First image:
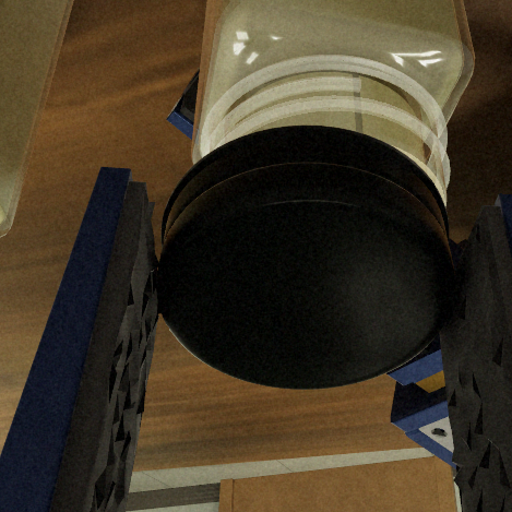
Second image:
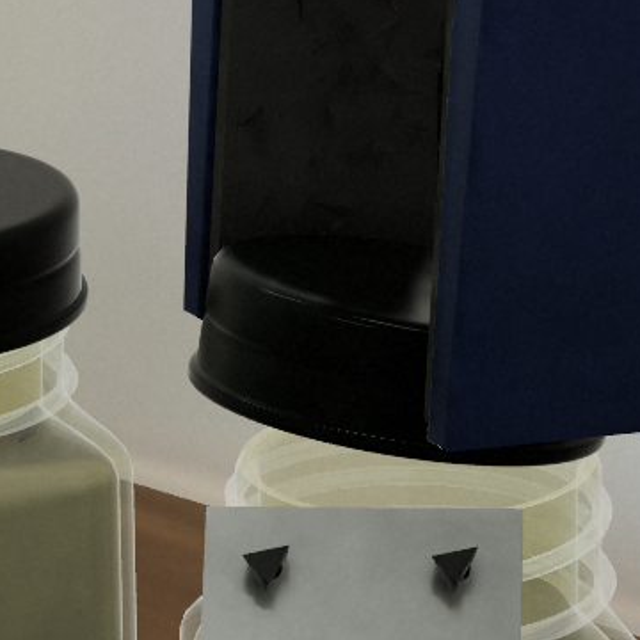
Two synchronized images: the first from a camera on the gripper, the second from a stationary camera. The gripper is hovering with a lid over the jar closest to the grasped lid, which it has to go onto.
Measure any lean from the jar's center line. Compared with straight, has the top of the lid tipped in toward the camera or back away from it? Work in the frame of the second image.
It has tipped 6.5 degrees back away from the camera.

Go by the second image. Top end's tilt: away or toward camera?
away

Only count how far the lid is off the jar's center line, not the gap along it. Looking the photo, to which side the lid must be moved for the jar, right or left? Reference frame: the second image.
Right

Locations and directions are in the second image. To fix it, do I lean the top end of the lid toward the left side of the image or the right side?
Left side

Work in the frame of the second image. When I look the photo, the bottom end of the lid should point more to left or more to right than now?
right

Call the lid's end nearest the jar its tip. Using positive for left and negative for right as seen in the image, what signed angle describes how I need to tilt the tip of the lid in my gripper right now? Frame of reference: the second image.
-9.7°

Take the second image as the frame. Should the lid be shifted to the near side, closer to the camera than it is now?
Yes
